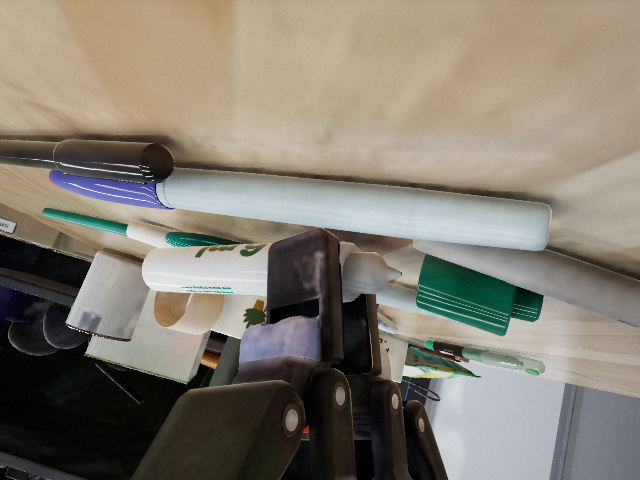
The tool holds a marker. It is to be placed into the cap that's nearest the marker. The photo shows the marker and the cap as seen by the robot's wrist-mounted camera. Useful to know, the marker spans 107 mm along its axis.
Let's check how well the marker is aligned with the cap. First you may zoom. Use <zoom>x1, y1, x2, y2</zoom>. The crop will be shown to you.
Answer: <zoom>310, 200, 450, 340</zoom>
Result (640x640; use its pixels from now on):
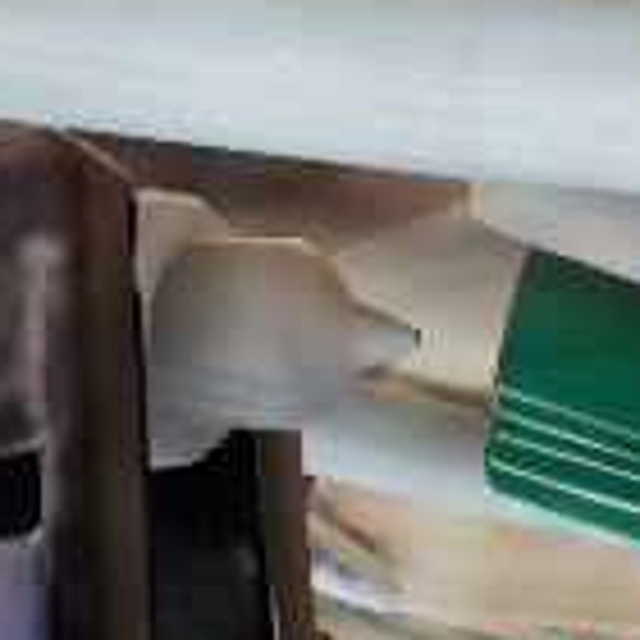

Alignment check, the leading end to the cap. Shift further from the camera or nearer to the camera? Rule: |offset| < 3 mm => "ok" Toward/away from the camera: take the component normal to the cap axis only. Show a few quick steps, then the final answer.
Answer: Leading end at [418, 337], cap at [518, 357]
Gap along the axis ≈ 6.0 mm
Pushed straight in, it lands at [518, 359]
Its miss has a component of 0.6 px further from the camera
Scale that way ≈ 2.41 px/mm
Offset = 0.6 / 2.41 = 0.2 mm
=> ok

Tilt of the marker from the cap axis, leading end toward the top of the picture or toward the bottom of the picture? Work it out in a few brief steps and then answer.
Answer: Leading end at [418, 337]
10 mm back along its center line: [268, 335]
If it were straight, that would be at [258, 303]
The difference has a component of 29.0 px toward the bottom of the picture
At about 16.2 px/mm, that's 29.0 / 16.2 = 1.8 mm
Its back end leans asin(1.8 / 10) = 10° that way, so its leading end points toward the top of the picture
=> Up

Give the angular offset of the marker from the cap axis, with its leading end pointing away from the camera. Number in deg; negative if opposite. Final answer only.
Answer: -14

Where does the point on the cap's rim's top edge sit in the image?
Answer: [542, 239]

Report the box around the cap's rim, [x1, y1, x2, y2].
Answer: [488, 239, 546, 475]

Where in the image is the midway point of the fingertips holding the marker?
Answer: [61, 231]

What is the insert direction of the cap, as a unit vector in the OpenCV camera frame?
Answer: [0.91, 0.18, -0.37]

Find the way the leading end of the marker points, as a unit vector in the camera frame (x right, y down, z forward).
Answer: [0.82, -0.03, -0.57]

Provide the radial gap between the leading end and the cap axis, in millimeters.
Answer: 0.2 mm
